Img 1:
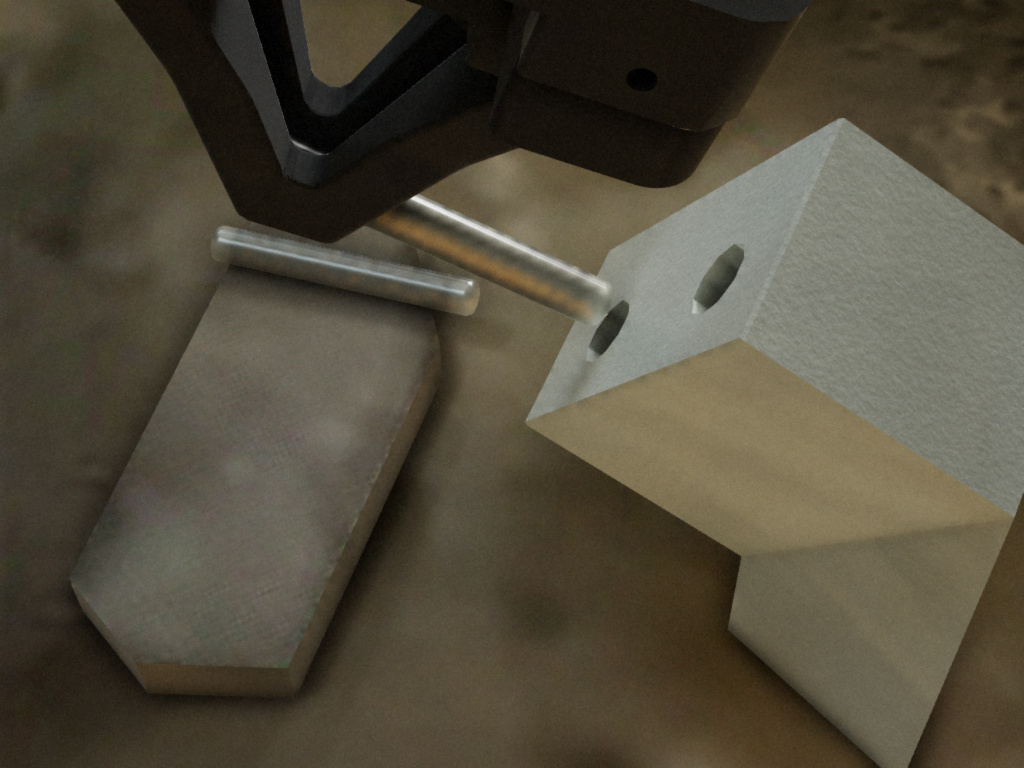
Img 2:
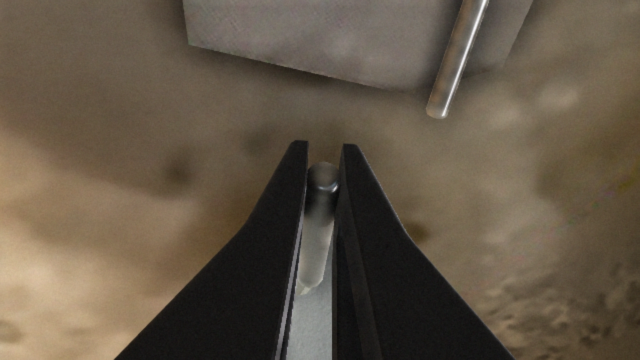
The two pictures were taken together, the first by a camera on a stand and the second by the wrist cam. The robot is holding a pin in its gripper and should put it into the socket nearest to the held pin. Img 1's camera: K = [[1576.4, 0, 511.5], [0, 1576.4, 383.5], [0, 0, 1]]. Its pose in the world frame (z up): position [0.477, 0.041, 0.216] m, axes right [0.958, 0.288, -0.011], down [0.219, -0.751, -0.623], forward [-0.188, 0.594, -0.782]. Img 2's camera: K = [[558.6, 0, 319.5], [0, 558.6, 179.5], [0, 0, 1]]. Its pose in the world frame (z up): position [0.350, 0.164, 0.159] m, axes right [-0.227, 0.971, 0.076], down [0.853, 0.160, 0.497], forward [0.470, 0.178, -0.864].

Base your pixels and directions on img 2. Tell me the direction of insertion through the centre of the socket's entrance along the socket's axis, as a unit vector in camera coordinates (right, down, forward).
[-0.23, 0.47, 0.85]

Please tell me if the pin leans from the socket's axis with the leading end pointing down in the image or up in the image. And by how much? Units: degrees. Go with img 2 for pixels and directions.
Down, 1°

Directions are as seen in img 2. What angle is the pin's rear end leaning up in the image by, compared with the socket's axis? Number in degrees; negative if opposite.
1

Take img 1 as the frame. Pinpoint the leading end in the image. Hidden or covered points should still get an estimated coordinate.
[604, 306]

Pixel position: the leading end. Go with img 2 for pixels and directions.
[309, 276]

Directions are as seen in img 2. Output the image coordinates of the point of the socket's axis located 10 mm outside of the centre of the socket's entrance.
[303, 263]

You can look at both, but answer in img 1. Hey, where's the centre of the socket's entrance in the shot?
[607, 330]

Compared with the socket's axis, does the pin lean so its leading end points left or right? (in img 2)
Right

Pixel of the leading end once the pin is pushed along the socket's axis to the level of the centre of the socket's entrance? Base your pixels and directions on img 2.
[307, 278]

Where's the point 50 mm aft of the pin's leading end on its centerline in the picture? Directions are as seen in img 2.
[322, 185]

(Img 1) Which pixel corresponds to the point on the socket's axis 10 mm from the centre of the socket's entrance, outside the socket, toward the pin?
[552, 295]

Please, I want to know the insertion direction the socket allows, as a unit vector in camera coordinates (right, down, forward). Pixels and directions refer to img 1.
[0.83, 0.51, 0.24]

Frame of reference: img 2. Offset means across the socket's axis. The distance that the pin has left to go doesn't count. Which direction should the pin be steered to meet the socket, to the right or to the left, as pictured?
It should be steered to the left.

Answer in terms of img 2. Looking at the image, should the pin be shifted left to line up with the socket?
Yes

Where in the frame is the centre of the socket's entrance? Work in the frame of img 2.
[295, 276]

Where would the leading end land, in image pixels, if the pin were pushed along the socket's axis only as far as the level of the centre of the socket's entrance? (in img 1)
[614, 313]

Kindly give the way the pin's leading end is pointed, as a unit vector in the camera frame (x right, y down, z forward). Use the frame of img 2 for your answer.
[-0.07, 0.50, 0.86]

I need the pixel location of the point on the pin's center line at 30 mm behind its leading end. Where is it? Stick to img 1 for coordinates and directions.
[424, 224]
